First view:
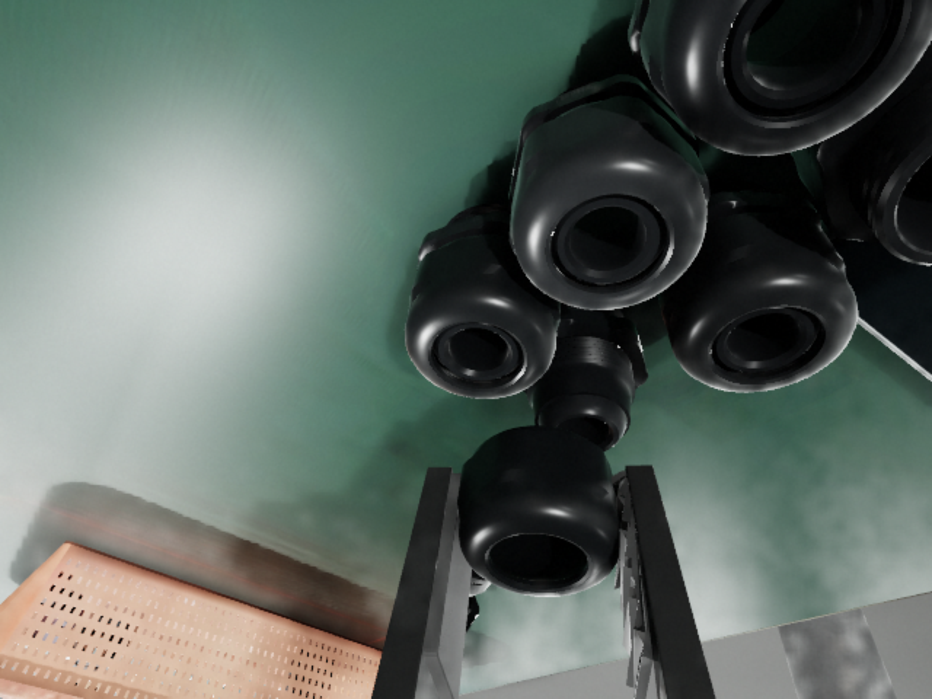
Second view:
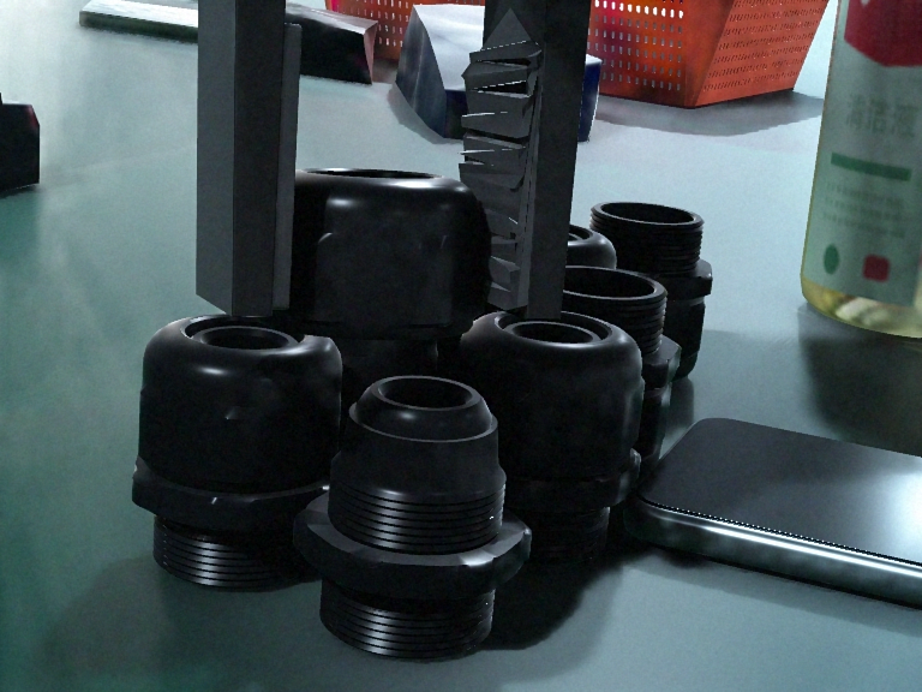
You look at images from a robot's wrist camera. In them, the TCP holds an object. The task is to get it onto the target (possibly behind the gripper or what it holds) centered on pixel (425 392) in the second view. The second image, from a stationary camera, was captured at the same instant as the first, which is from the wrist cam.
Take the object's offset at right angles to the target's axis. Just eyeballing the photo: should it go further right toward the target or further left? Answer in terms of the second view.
It should go further right.
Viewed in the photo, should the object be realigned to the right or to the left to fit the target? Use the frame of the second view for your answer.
Right
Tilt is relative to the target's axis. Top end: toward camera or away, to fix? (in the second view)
toward
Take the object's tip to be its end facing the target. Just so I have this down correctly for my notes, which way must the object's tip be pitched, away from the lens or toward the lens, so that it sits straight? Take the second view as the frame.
Away
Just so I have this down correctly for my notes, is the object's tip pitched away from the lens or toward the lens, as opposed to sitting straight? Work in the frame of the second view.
Toward
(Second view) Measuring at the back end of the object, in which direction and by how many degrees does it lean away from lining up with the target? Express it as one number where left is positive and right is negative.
+2.1°
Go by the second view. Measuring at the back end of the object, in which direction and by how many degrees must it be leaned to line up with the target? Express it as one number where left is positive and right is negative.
-2.1°
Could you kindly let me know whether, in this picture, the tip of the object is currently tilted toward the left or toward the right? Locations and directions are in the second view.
The tip is tilted toward the right.
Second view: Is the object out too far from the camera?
No
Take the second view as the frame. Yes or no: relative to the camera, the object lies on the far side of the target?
No
